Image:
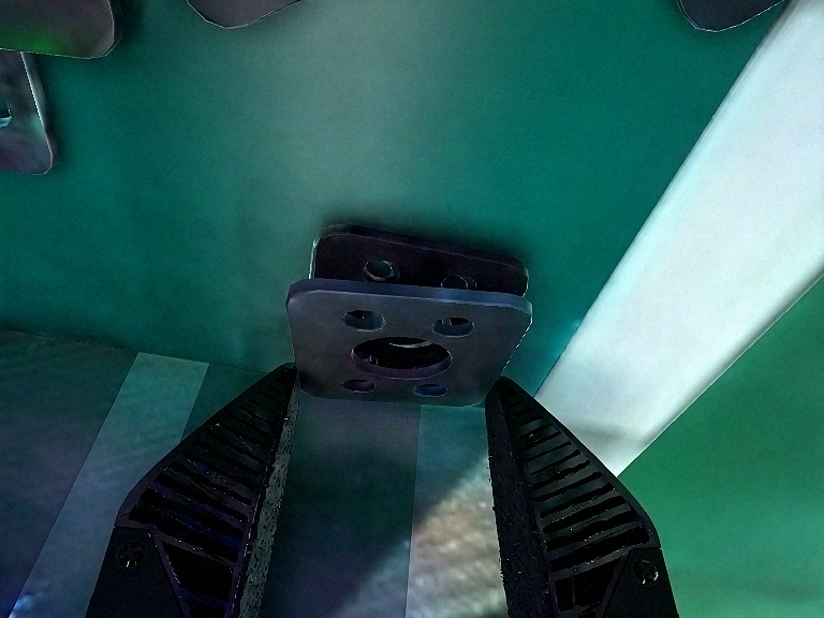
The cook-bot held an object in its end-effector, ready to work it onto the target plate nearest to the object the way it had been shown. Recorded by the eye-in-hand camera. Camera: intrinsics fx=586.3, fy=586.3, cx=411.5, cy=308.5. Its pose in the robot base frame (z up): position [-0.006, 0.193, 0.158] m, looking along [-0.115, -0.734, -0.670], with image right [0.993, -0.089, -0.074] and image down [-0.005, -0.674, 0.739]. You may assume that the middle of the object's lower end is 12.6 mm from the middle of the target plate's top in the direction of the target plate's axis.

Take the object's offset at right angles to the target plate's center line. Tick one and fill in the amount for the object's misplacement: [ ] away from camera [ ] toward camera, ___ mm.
Toward camera, 7.1 mm
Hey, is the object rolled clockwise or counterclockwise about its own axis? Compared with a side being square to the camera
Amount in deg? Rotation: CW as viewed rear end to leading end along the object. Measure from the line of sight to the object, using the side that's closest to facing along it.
Clockwise, 4°
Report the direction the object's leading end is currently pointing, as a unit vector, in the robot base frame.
[-0.03, 0.22, -0.98]
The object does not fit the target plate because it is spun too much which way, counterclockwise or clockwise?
counterclockwise
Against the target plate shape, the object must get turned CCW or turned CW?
CW
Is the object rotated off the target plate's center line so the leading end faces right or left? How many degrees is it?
Left, 4°
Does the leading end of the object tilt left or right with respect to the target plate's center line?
Left
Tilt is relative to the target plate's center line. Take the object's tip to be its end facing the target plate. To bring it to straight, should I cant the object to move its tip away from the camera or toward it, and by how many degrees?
Tip away from the camera, 12°
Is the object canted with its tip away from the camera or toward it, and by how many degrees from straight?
Tip toward the camera, 12°
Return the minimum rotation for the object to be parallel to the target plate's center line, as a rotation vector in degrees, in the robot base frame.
[-13, -1, 0]
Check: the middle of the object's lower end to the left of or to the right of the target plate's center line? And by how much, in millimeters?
Left, 0.7 mm
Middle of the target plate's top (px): (406, 328)
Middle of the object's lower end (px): (401, 349)
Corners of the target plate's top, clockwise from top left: (316, 225), (539, 269), (471, 403), (303, 374)
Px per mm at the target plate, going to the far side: 2.4
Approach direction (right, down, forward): [0.07, -0.74, 0.67]
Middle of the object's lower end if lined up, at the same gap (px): (402, 366)
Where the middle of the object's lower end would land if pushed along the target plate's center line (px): (405, 310)
